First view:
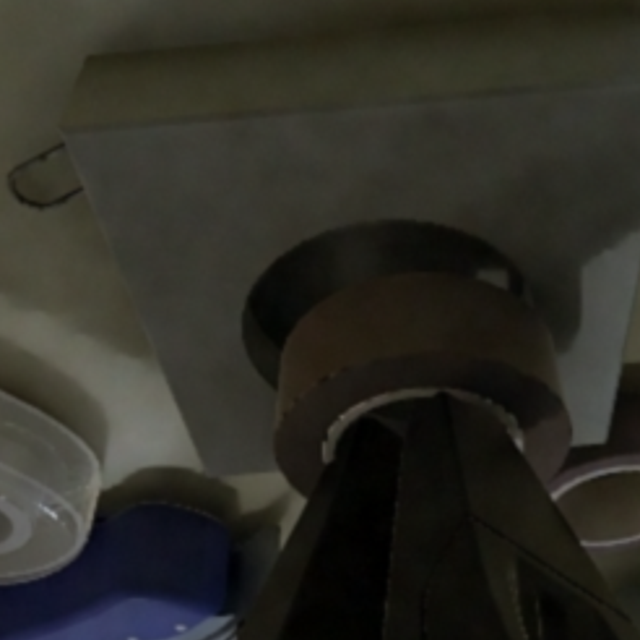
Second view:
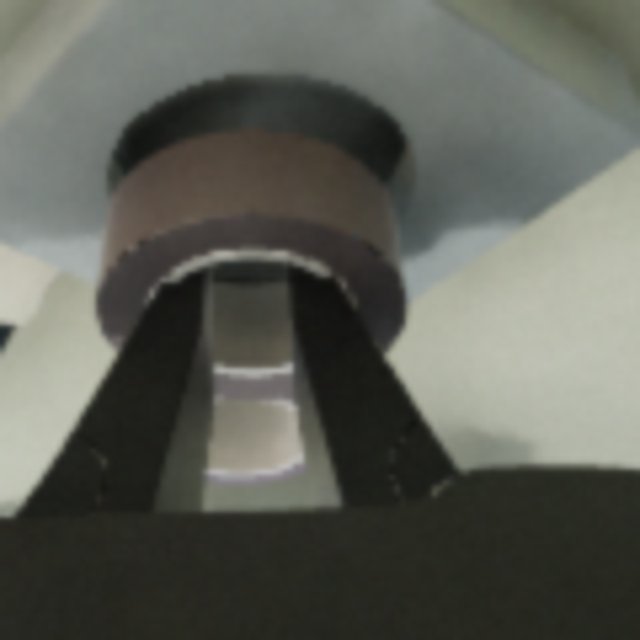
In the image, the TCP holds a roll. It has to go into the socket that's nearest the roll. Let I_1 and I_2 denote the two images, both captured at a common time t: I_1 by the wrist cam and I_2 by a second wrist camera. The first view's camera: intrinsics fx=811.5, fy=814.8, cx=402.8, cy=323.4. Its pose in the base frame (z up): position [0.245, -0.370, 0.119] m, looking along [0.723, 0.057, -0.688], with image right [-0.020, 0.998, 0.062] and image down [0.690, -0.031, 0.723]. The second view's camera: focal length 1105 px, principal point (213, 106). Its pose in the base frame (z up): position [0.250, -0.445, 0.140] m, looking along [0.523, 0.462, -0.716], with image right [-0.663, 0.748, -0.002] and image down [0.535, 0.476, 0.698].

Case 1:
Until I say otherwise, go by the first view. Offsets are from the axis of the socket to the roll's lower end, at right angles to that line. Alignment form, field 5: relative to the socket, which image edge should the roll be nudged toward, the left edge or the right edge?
Left edge
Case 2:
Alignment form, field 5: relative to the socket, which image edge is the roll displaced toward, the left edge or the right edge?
Right edge
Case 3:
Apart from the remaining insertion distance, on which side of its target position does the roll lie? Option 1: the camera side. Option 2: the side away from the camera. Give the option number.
2
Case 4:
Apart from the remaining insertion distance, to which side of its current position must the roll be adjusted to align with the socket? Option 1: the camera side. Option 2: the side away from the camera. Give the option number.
1
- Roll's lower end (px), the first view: (417, 371)
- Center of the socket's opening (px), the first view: (389, 334)
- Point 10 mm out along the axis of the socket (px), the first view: (393, 387)
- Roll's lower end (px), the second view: (250, 231)
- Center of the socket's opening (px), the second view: (261, 186)
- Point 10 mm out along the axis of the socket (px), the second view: (263, 244)
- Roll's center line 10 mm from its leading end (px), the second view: (250, 288)
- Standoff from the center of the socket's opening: 1.3 mm
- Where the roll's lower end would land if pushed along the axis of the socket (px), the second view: (250, 224)
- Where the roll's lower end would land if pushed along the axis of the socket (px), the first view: (417, 364)
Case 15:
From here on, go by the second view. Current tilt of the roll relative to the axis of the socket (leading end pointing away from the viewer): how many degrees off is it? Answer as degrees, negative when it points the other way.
1
